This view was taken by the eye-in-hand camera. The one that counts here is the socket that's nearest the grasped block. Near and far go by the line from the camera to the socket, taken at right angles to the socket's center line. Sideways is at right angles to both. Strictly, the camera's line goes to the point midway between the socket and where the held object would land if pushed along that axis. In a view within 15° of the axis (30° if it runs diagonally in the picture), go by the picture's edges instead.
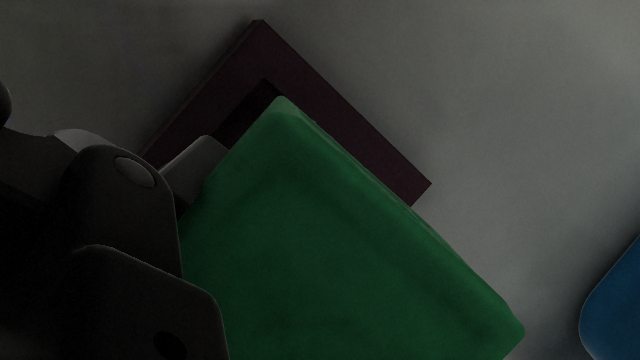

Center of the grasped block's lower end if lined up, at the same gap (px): [302, 253]
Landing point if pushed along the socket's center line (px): [261, 187]
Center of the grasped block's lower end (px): [290, 244]
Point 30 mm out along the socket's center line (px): [286, 224]

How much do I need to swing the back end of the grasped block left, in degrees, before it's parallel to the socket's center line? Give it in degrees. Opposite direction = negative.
-8.3

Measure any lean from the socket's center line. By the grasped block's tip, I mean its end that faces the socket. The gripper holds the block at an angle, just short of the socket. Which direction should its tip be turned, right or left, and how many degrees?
Left, 8.3 degrees
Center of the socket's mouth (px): [270, 194]
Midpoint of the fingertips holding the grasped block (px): [302, 261]
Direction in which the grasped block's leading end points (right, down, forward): [-0.06, -0.21, 0.98]
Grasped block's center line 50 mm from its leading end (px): [290, 348]
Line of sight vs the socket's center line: 19.5 deg

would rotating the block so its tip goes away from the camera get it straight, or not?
no

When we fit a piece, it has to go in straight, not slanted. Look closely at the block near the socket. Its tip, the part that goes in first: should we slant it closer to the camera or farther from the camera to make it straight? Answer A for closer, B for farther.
A

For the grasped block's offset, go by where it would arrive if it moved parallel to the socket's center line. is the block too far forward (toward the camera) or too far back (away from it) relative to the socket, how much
too far forward, 3.9 mm
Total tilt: 11.5 deg
